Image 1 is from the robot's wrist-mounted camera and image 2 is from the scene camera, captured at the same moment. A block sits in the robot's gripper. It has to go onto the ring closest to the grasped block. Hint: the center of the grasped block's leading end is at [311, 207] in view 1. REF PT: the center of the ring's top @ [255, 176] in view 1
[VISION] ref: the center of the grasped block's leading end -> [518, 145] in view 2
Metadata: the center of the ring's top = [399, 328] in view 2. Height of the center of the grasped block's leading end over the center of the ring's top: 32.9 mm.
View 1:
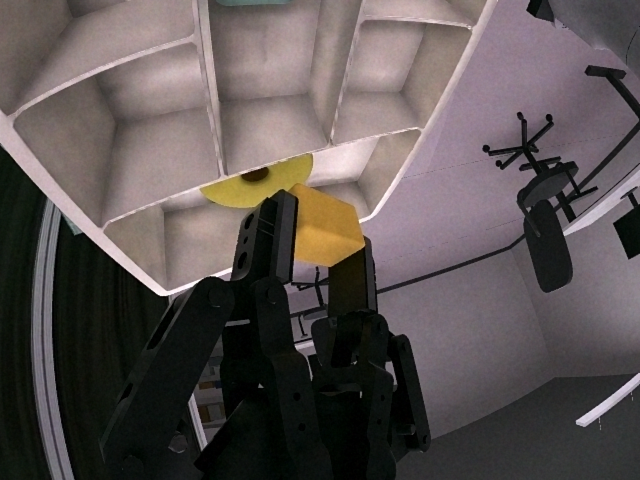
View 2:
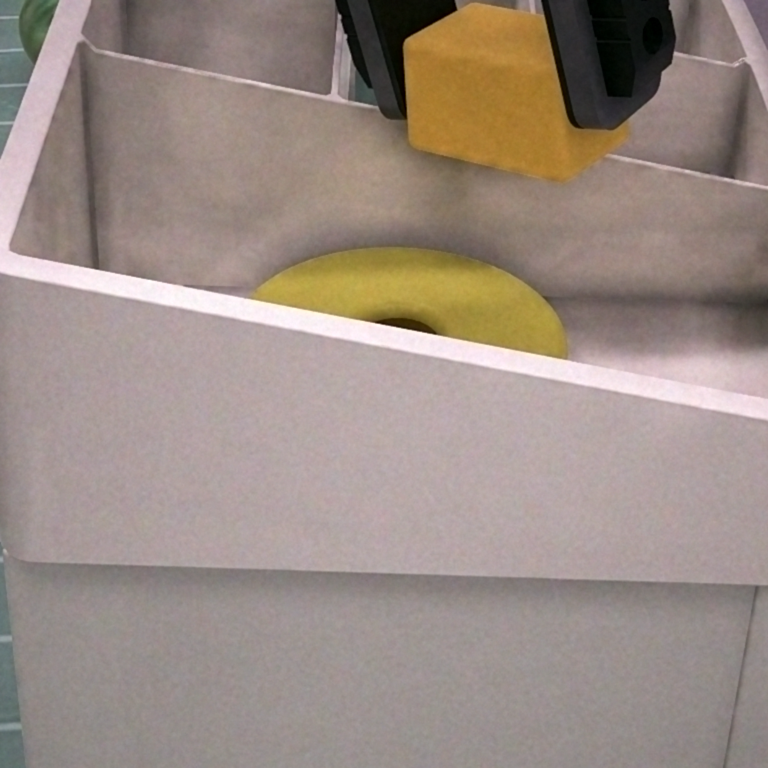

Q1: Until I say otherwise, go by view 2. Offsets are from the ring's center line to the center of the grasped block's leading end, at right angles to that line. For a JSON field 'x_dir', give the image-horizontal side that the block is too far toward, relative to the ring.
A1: right
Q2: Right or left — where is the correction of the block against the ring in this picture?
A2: Left
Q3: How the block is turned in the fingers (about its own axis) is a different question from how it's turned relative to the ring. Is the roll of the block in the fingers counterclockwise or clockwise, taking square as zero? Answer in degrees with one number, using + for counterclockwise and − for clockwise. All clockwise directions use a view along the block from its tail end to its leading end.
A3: 2
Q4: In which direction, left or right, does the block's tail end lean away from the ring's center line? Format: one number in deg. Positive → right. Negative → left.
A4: -5
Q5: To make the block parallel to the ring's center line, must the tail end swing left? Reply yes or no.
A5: No
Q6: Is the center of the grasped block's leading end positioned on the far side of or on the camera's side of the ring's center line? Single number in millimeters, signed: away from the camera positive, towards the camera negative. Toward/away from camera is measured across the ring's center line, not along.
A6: 15.4
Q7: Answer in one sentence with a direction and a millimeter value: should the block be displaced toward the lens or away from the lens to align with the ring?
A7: It should be displaced 15.4 mm toward the lens.
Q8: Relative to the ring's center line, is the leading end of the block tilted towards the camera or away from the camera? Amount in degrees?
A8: Towards, 4 degrees
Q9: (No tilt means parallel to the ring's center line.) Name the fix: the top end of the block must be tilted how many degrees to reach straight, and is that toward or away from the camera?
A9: 4 degrees toward the camera
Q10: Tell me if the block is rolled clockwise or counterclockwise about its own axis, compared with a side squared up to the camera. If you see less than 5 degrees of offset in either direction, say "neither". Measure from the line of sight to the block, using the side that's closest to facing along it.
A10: Clockwise
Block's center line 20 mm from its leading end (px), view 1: [318, 245]
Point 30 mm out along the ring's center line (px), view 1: [264, 224]
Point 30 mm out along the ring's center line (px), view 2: [405, 192]
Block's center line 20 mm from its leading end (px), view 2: [515, 46]
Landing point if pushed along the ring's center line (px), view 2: [507, 292]
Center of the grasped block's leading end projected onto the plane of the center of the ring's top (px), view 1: [295, 153]
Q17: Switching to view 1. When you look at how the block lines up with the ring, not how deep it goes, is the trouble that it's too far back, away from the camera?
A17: No
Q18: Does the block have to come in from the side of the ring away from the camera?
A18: No
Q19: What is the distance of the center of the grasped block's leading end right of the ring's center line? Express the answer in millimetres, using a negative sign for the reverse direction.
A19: 23.3
